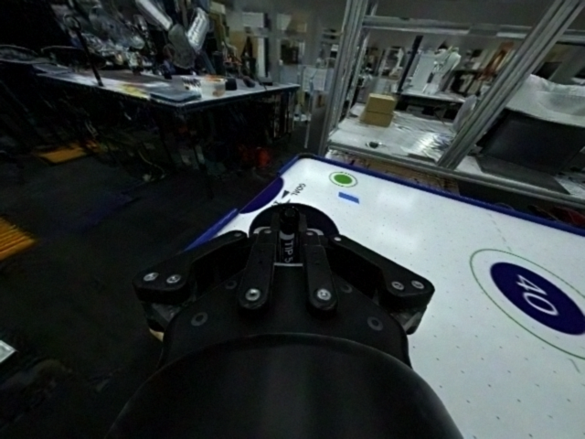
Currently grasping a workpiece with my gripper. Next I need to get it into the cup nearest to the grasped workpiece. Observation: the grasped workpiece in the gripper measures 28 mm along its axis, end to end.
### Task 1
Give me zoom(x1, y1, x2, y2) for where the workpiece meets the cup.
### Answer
zoom(210, 180, 390, 360)
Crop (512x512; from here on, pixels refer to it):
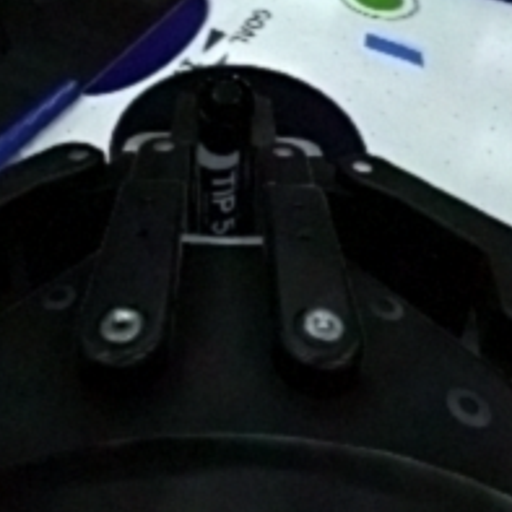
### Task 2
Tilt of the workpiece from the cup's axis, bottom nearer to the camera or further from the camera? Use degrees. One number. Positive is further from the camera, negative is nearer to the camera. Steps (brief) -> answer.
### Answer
If it were straight, the workpiece would be seen about 43° from end-on
It's seen about 25° from end-on
Its upper end leans 43 - 25 = 18° nearer to the camera, so its bottom points further from the camera
Answer: 18
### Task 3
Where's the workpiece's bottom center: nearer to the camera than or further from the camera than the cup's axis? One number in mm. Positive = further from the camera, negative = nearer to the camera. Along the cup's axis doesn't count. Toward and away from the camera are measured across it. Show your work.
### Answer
Bottom at (222, 134), cup at (241, 144)
Gap along the axis ≈ 4.7 mm
Pushed straight in, it lands at (221, 143)
Its miss has a component of 1.4 px nearer to the camera
Scale that way ≈ 2.18 px/mm
Offset = 1.4 / 2.18 = 0.6 mm
Answer: -0.6
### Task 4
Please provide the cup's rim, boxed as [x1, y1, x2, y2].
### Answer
[114, 66, 364, 256]
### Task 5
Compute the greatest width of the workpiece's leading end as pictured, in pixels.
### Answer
48 px
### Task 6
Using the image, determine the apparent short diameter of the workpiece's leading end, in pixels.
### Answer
43 px
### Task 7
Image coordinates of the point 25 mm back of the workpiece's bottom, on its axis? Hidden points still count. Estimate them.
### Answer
(225, 97)
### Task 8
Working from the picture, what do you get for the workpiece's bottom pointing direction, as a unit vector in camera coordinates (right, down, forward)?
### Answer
[-0.06, 0.47, 0.88]
